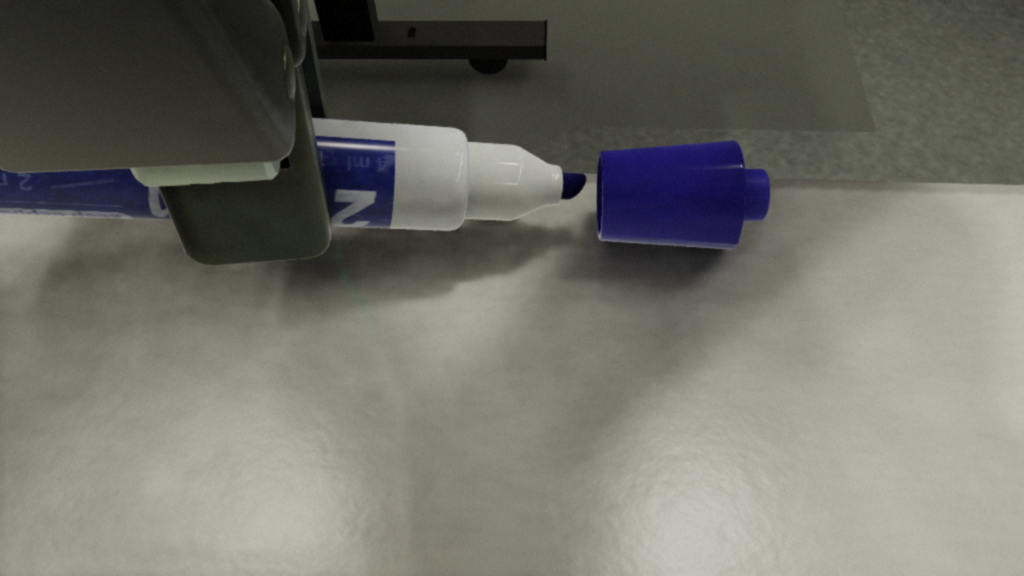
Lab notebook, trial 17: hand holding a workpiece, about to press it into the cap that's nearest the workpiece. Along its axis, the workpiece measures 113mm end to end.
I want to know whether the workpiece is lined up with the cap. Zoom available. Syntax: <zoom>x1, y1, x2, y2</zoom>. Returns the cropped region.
<zoom>390, 40, 650, 300</zoom>
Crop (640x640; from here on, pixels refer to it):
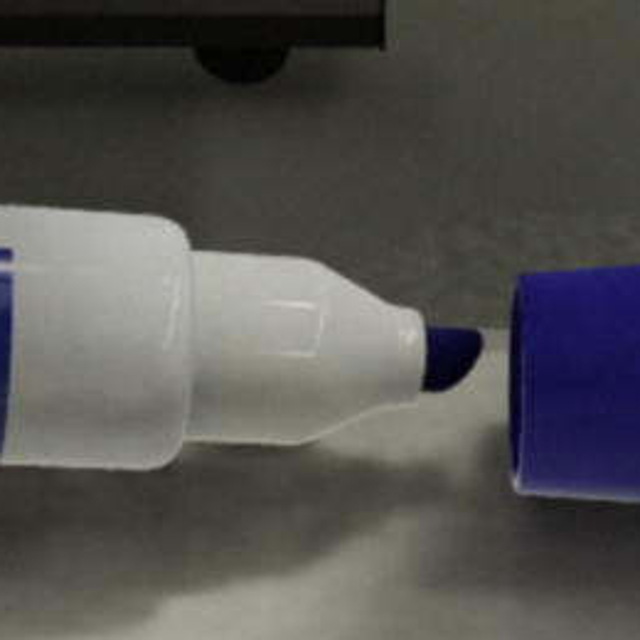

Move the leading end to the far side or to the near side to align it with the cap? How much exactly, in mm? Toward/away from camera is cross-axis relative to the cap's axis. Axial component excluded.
Hard to tell from this view: probably between 10 mm to the near side and 1 mm to the far side. A closer look or another angle would help.

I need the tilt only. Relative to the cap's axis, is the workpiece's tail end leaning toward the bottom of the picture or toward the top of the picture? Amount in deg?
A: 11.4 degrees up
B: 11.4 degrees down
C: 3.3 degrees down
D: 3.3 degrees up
D

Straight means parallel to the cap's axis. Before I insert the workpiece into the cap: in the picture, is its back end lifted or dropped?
Lifted

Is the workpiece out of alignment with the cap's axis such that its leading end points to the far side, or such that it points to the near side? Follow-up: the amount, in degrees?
far side, 14.6 degrees

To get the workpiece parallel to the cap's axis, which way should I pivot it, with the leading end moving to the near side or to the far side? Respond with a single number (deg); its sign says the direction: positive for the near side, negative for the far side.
14.6
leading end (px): (479, 349)
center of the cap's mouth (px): (515, 384)
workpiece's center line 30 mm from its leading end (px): (57, 325)
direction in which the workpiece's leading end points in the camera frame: [0.98, 0.02, 0.22]
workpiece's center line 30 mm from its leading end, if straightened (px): (60, 352)
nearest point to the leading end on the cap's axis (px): (480, 384)
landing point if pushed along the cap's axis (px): (514, 349)
